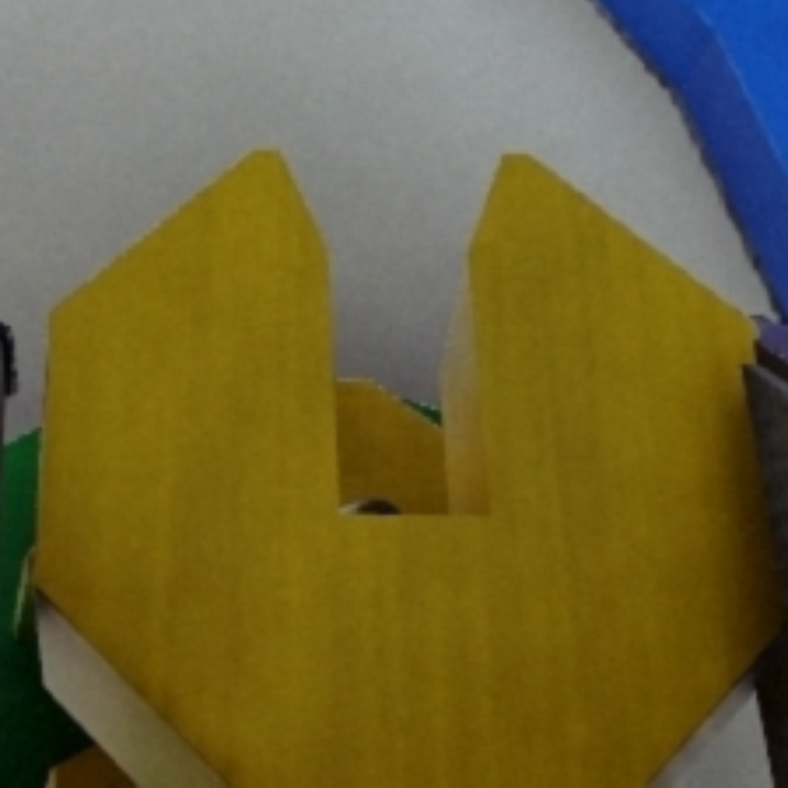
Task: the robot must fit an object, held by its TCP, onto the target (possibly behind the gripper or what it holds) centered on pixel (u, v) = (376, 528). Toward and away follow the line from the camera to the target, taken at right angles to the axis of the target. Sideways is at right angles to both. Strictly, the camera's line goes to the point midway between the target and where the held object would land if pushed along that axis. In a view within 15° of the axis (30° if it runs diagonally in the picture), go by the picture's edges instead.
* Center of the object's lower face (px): (386, 560)
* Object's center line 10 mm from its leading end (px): (404, 475)
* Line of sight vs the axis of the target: 26.1 degrees
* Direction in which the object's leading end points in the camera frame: [0.01, 0.61, 0.79]
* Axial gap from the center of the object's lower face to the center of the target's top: 5 mm
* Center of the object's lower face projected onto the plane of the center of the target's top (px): (368, 591)
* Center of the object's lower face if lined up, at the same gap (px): (394, 495)
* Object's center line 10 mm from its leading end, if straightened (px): (429, 484)
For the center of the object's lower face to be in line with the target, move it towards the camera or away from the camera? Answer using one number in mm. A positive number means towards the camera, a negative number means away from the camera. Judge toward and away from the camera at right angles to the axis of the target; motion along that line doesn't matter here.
-4
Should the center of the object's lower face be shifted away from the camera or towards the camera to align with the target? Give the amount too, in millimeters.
Away, 4 mm
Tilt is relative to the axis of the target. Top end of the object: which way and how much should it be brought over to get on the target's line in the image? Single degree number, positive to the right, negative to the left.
7.4°
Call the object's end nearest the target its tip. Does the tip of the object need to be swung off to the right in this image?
No.
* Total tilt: 7.5 degrees
